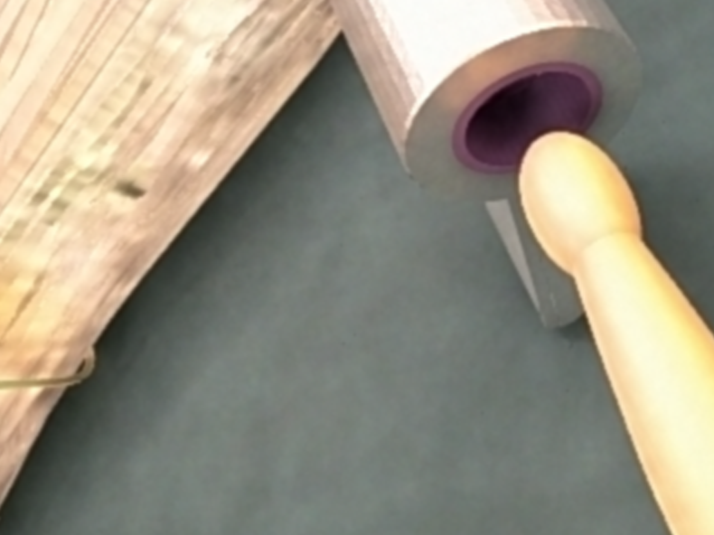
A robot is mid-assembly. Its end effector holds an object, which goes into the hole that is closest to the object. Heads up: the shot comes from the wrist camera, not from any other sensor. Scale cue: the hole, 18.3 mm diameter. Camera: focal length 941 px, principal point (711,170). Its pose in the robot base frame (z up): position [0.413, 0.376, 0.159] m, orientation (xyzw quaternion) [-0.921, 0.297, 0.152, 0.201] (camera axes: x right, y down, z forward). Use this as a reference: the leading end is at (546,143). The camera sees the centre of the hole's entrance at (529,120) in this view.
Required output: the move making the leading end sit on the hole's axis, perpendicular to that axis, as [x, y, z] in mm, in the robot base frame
[-0.3, 0.0, 0.4]

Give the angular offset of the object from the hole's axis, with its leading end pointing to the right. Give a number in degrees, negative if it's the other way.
1

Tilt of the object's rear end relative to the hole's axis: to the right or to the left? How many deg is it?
Left, 1 deg

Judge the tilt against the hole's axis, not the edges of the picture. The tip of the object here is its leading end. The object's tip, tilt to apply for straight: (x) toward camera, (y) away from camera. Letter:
x

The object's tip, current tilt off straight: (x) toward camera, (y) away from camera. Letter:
y

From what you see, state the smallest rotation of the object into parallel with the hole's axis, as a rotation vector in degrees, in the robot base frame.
[3, 0, 0]

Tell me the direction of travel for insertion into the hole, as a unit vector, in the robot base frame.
[0.00, 1.00, 0.00]

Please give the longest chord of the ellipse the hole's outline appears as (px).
137 px

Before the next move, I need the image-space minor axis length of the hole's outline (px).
79 px

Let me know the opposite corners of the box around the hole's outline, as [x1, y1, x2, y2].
[464, 71, 591, 165]

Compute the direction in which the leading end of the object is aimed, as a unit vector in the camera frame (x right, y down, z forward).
[-0.47, -0.73, 0.50]

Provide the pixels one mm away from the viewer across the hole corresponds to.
4.3

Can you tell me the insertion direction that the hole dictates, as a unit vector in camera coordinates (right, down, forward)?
[-0.49, -0.74, 0.46]

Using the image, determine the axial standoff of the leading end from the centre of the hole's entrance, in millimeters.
4.3 mm

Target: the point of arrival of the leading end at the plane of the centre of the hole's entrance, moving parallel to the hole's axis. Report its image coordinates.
(533,120)

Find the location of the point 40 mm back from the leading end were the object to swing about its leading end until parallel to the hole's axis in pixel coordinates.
(687,397)
